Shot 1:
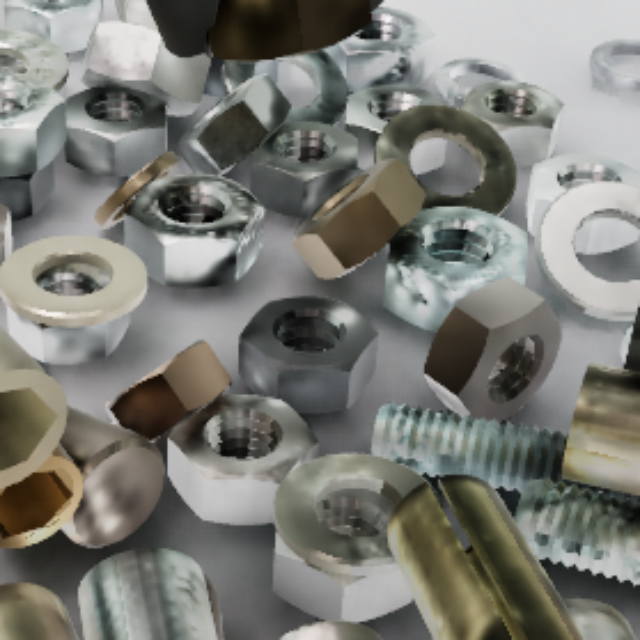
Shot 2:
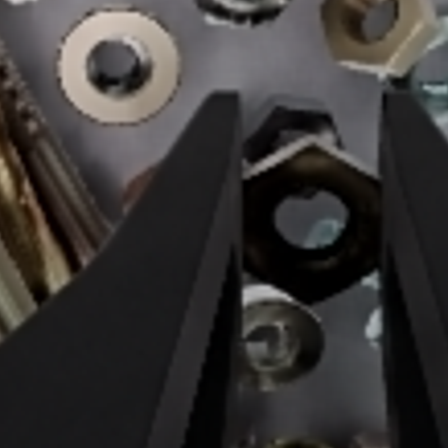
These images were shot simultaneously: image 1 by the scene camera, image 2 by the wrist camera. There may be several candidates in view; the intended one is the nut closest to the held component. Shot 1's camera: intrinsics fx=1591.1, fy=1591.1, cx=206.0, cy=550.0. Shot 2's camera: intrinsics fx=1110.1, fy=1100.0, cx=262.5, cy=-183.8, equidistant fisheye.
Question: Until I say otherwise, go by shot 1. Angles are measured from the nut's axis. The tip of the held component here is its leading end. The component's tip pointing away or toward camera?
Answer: toward
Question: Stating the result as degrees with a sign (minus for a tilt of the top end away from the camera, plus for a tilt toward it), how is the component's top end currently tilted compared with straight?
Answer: -10°
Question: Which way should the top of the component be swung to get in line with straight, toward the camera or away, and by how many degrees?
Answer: Toward the camera, 10°
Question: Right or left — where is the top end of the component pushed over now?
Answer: It is pushed over to the left.
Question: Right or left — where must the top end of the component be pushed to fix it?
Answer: It must be pushed to the right.
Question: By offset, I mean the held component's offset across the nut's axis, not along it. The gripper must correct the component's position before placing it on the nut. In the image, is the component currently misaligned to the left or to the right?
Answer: To the left
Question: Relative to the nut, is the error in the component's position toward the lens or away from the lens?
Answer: Away from the lens
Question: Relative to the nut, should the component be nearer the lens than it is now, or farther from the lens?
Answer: Nearer
